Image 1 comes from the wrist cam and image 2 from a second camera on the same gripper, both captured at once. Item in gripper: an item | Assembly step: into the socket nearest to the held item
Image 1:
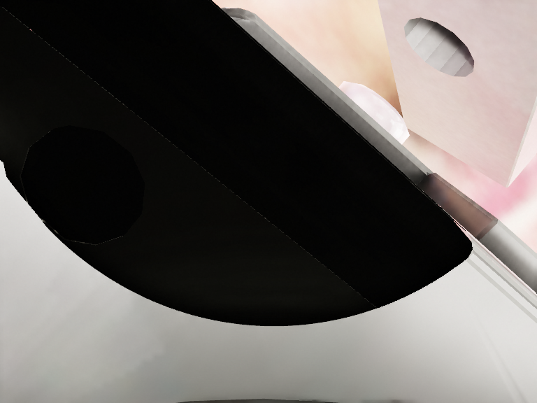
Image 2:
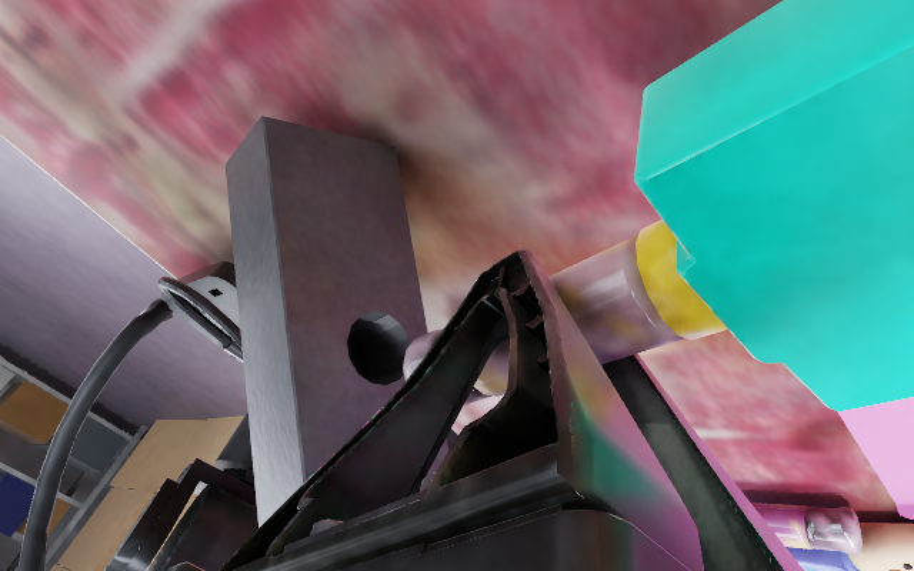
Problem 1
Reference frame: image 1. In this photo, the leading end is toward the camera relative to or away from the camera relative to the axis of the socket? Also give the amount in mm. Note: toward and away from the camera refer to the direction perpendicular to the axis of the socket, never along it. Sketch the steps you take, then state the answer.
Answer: Image 1: leading end at (379, 104), socket at (437, 48)
Image 2: leading end at (432, 375), socket at (380, 347)
Let g be the gap along the axis, d the offset away from image 1's camera, and s the offset to the right in image 1
s ≈ -2.4 mm
In image 1 it looks 17.7 mm out along the axis: 0.9 g + 0.43 d = 17.7
In image 2 it looks 11.6 mm across the axis (down is positive): -0.78 d - 0.63 s = 11.6
Solving: g = 25.8 mm, d = -12.9 mm
=> Toward, 12.9 mm
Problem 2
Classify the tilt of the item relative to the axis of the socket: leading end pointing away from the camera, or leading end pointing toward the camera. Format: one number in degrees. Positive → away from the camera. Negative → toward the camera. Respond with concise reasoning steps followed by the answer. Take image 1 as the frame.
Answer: Leading end at (379, 104)
10 mm back along its center line: (352, 136)
If it were straight, that would be at (353, 135)
The difference has a component of 0.6 px away from the camera
At about 0.86 px/mm, that's 0.6 / 0.86 = 0.7 mm
Its rear end leans asin(0.7 / 10) = 4° that way, so its leading end points toward the camera
=> -4
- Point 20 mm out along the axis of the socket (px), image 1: (391, 104)
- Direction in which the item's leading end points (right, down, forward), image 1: [0.64, -0.76, -0.09]
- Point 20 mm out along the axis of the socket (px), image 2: (419, 332)
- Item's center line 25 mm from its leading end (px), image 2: (500, 348)
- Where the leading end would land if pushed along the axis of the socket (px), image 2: (378, 391)
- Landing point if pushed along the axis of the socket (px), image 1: (446, 23)
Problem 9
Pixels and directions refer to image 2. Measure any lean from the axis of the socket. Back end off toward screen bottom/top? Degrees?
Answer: Toward screen top, 3°
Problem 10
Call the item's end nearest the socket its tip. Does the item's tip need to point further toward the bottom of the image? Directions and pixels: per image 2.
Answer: No
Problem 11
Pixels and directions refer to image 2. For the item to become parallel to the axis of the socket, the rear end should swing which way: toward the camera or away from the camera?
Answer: Toward
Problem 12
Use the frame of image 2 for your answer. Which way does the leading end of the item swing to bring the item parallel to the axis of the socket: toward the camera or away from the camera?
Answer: Away
